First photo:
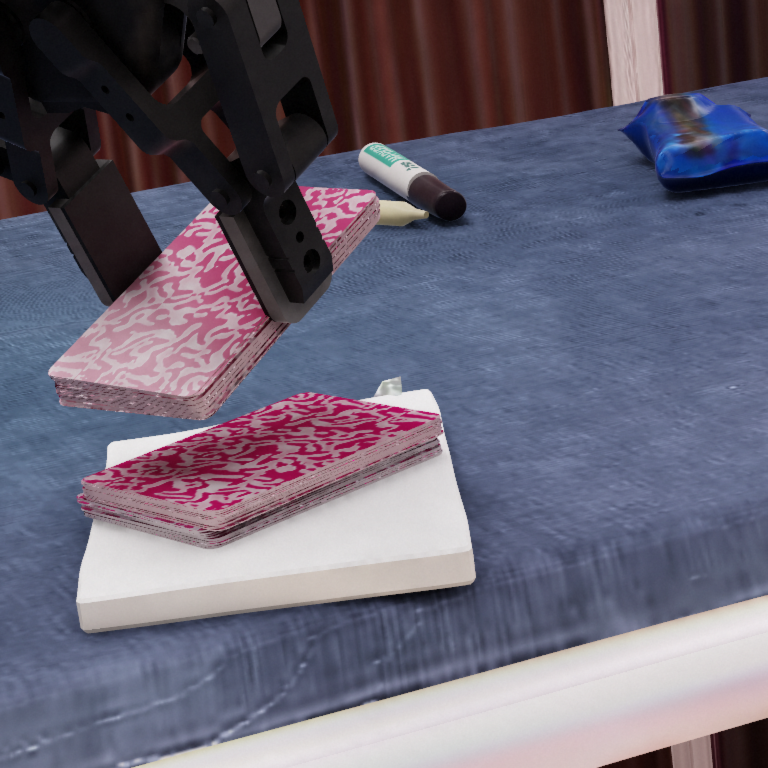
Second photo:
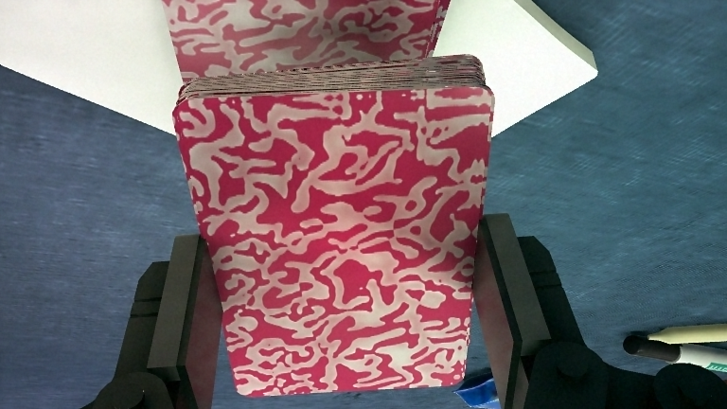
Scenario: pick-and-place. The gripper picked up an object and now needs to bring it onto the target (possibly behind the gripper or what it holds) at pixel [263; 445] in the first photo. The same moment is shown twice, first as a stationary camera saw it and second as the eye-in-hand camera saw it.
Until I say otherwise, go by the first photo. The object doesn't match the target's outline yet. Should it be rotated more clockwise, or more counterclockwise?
It should be rotated more clockwise.
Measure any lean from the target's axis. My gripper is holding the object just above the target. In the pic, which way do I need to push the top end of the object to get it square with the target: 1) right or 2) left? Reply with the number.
1
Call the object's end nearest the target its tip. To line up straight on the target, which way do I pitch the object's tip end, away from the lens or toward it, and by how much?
Toward the lens, 18°
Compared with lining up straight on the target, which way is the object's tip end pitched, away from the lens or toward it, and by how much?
Away from the lens, 18°
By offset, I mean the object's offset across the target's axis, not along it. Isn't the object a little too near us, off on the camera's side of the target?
No
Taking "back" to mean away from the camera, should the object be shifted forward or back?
forward
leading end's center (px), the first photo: (222, 310)
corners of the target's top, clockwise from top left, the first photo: (74, 477), (304, 391), (447, 414), (215, 508)
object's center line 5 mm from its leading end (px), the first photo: (215, 296)
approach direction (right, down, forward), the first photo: [0.11, 0.96, 0.27]
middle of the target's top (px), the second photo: (304, 99)
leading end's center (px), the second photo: (347, 236)
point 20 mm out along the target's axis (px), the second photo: (306, 169)
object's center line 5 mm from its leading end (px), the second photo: (348, 251)
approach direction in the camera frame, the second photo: [-0.07, -0.89, 0.44]
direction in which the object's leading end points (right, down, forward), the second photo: [-0.05, -0.63, 0.77]
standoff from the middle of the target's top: 38.1 mm
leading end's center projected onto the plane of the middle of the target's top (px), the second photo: (338, 97)
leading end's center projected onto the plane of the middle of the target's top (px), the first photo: (240, 442)
